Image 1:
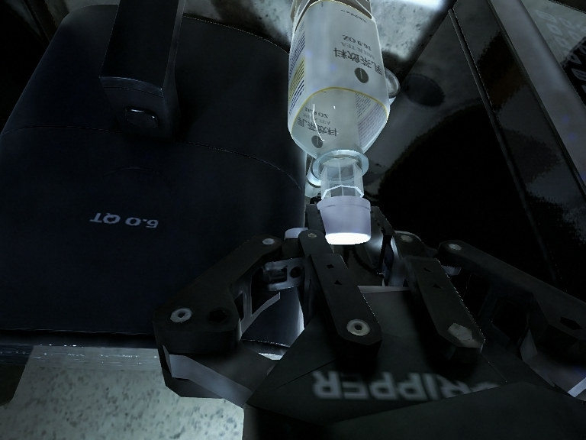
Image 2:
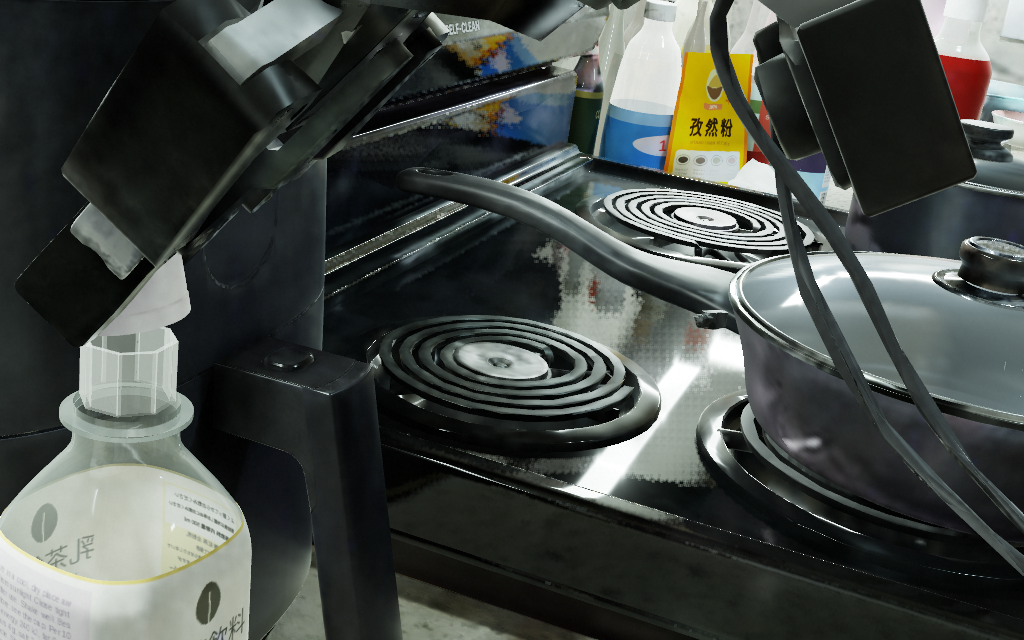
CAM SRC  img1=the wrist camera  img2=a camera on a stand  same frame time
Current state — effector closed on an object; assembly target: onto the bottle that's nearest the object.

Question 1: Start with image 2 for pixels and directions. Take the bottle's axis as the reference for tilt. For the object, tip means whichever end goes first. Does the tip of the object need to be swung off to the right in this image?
No.
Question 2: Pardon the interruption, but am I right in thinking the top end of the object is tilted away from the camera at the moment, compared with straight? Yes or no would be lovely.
Yes
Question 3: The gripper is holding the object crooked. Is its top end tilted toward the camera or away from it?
away
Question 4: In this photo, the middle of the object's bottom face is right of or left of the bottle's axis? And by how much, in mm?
0 mm
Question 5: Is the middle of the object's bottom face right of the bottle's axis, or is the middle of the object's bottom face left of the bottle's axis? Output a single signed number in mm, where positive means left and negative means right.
0
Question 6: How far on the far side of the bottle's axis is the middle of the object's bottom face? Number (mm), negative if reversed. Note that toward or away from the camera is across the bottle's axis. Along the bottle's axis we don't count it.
0
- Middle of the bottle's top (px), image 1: [342, 196]
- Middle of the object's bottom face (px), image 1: [343, 204]
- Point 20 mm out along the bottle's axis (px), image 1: [344, 228]
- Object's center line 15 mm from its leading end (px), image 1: [343, 231]
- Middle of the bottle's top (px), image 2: [129, 337]
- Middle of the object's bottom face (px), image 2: [131, 317]
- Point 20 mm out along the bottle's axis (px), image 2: [131, 261]
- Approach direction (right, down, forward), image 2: [-0.13, 0.93, 0.34]
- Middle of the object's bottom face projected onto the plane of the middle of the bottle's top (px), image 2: [130, 337]
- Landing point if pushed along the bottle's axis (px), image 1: [342, 196]
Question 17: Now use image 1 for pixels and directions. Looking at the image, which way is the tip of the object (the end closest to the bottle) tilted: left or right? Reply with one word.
right
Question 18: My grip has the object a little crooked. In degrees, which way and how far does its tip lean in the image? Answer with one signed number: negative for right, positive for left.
-2.3°
